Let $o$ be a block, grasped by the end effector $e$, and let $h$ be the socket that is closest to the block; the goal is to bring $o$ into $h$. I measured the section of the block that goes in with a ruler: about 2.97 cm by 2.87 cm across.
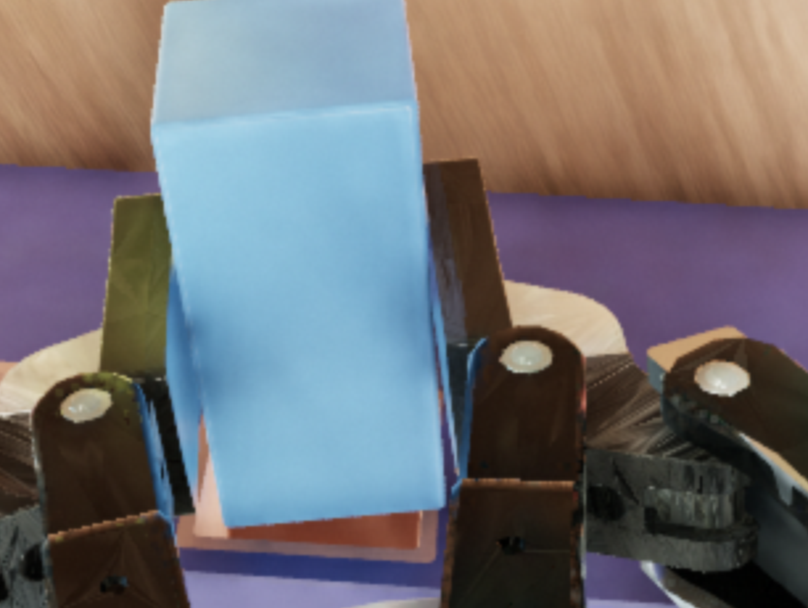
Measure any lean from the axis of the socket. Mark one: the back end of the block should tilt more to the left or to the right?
right
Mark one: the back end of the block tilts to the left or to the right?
left
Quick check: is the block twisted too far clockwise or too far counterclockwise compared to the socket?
counterclockwise
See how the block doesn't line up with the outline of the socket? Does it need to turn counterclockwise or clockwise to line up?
clockwise
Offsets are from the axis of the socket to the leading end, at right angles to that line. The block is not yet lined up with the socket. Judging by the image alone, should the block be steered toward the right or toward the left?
Toward the left
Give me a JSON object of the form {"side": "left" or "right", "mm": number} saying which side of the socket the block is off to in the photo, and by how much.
{"side": "right", "mm": 2}
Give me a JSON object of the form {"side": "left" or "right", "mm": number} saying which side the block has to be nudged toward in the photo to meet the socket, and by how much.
{"side": "left", "mm": 2}
